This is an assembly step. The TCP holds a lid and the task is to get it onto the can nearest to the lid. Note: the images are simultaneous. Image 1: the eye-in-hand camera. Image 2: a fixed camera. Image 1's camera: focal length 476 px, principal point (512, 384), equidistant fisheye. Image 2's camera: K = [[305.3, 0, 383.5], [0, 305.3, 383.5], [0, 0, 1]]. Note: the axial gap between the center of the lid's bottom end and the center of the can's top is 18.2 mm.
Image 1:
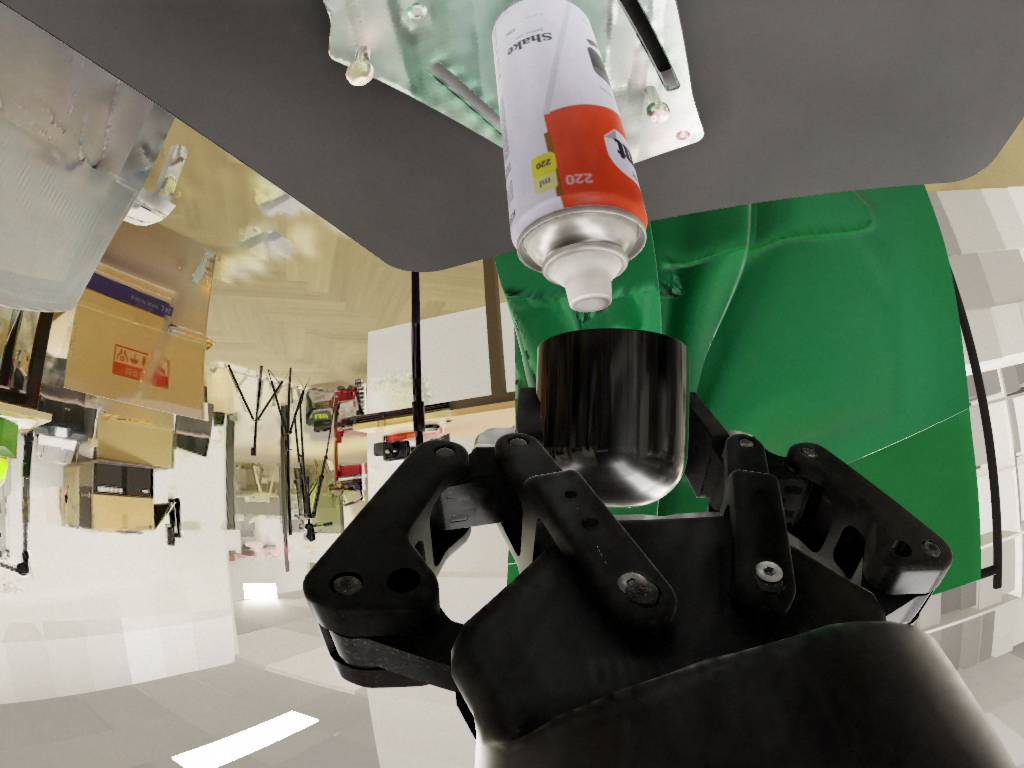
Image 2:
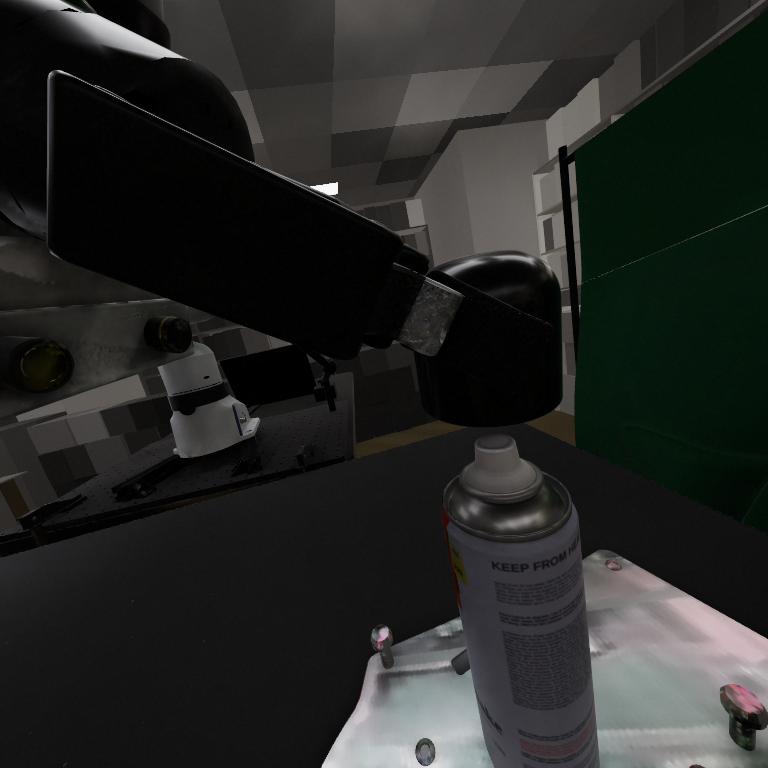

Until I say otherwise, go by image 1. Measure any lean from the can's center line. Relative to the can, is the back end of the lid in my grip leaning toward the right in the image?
No
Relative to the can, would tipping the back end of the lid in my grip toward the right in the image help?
Yes
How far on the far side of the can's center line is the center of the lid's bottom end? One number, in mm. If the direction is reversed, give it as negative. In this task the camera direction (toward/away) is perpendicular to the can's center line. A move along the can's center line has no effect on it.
2
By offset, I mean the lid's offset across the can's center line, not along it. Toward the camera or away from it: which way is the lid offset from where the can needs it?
Away
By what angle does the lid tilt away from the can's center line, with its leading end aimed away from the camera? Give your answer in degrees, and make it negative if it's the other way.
0
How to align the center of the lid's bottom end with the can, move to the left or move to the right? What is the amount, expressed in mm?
left, 5 mm
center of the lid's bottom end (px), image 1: (613, 352)
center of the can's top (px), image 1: (591, 304)
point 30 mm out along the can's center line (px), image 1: (601, 386)
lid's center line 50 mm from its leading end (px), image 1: (608, 497)
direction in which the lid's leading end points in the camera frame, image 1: [0.07, -0.98, 0.20]
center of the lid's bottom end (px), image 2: (486, 393)
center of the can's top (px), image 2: (494, 441)
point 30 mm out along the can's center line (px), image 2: (483, 368)
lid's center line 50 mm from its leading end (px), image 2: (475, 263)
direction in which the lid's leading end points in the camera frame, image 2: [0.19, 0.92, 0.35]
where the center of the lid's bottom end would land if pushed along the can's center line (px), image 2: (492, 435)
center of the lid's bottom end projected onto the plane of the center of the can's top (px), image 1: (606, 304)
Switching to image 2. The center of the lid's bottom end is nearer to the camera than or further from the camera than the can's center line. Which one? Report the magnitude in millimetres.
further, 6 mm
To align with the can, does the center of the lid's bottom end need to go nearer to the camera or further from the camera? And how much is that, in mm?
nearer, 6 mm
